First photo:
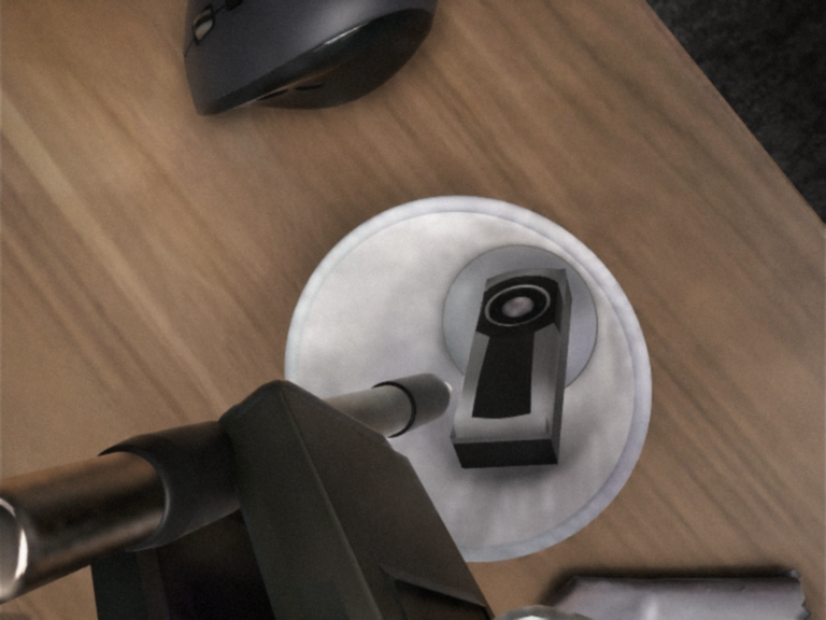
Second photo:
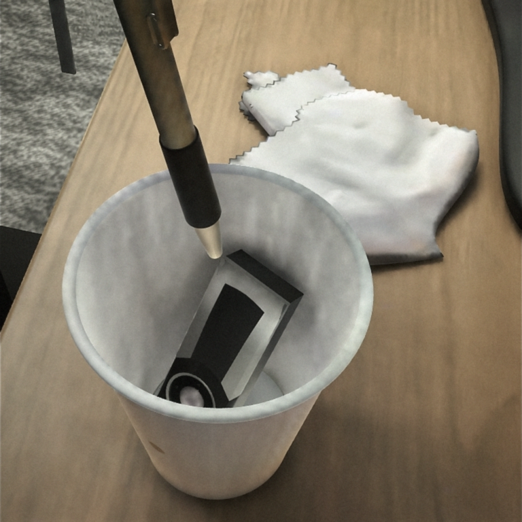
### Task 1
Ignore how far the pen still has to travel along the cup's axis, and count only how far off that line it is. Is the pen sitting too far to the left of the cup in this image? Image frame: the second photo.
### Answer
Yes
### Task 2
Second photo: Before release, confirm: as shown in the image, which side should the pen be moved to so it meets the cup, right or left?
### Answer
Right
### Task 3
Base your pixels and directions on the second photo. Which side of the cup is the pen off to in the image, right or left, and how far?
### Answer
Left, 1 mm
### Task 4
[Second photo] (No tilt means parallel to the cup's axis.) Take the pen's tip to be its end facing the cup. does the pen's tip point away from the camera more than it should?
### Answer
yes
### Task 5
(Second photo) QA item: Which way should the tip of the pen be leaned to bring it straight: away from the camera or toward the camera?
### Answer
The tip should be leaned 4° toward the camera.
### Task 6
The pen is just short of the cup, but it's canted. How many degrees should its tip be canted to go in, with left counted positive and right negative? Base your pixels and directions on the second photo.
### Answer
+10°
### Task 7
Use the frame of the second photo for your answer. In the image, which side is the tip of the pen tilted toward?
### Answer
Right
